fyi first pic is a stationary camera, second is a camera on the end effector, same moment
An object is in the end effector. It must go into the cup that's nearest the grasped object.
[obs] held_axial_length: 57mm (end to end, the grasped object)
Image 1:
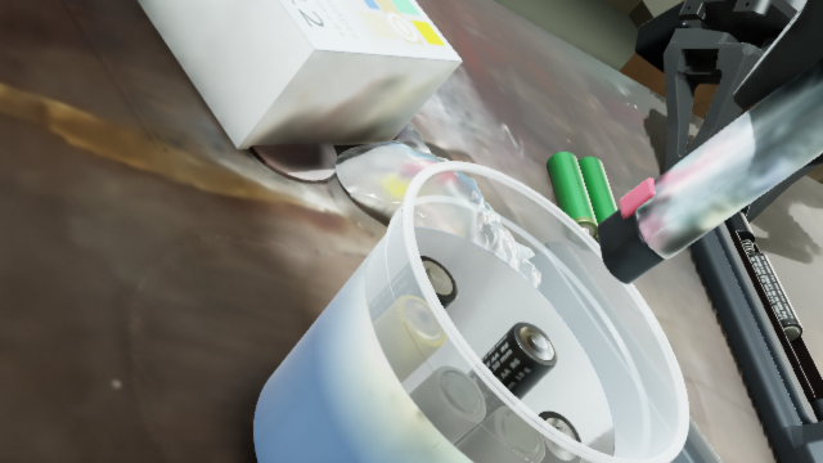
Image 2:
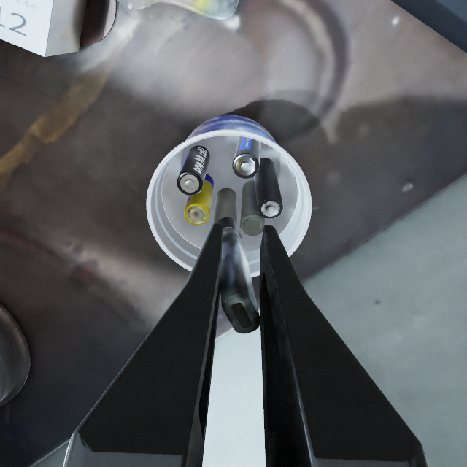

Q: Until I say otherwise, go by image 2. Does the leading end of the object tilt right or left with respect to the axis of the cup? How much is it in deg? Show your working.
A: Leading end at x=229, y=232
50 mm back along its center line: x=239, y=301
If it were straight, that would be at x=226, y=303
The difference has a component of 13.1 px right
At about 2.94 px/mm, that's 13.1 / 2.94 = 4.5 mm
Its back end leans asin(4.5 / 50) = 5° that way, so its leading end points left
So: 5° left
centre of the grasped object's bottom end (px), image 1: x=612, y=254
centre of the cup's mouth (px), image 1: x=554, y=301
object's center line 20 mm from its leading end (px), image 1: x=689, y=199
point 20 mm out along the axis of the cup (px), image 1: x=619, y=245
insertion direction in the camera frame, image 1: [-0.60, 0.62, 0.50]
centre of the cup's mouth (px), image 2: x=229, y=213
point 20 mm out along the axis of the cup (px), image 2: x=228, y=232
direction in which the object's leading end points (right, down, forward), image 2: [-0.08, -0.48, 0.88]
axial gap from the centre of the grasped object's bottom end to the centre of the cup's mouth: 17.7 mm
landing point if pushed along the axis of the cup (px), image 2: x=229, y=215
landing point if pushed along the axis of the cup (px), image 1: x=554, y=304

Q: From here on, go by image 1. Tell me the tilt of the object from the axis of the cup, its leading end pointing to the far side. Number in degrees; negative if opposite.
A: -1
